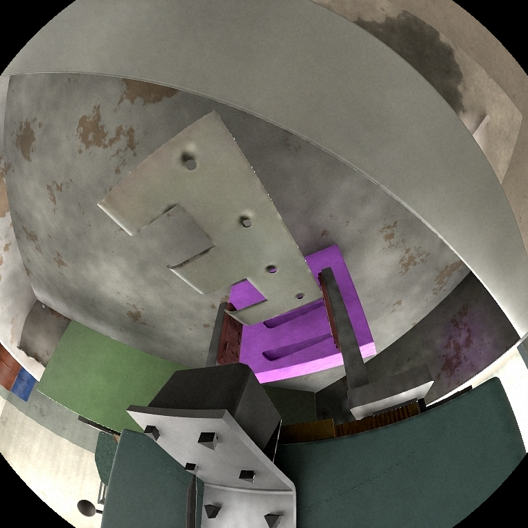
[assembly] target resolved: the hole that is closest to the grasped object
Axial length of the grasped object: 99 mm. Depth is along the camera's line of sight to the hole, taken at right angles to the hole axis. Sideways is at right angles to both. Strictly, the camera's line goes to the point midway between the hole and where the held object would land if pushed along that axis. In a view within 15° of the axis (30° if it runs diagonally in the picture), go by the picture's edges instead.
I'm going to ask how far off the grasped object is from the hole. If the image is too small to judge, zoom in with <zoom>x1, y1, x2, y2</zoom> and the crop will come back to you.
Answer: <zoom>60, 90, 360, 390</zoom>
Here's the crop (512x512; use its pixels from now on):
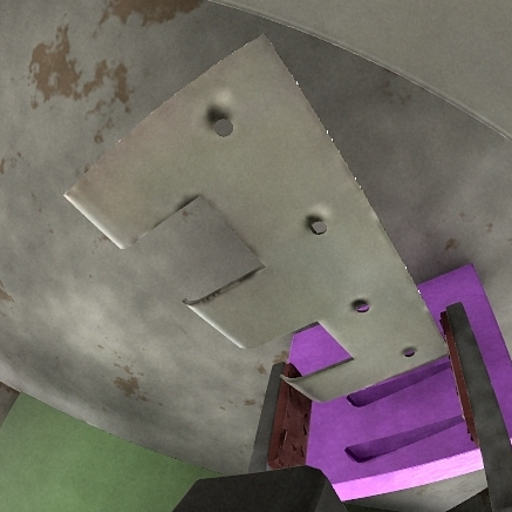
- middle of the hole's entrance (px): (410, 440)
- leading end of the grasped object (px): (376, 381)
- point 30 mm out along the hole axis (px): (375, 398)
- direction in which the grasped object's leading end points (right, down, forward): [0.45, 0.56, 0.70]
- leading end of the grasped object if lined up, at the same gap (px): (373, 396)
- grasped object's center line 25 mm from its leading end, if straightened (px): (337, 331)
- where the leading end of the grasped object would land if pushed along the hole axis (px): (411, 426)
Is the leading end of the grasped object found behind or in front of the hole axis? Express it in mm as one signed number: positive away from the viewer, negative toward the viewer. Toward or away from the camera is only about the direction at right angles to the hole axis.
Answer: +5
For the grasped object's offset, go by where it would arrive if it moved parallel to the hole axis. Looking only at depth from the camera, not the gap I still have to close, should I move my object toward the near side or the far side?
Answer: Toward the near side.
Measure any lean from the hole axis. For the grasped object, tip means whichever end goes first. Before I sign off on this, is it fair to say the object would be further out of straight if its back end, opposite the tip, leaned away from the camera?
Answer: No
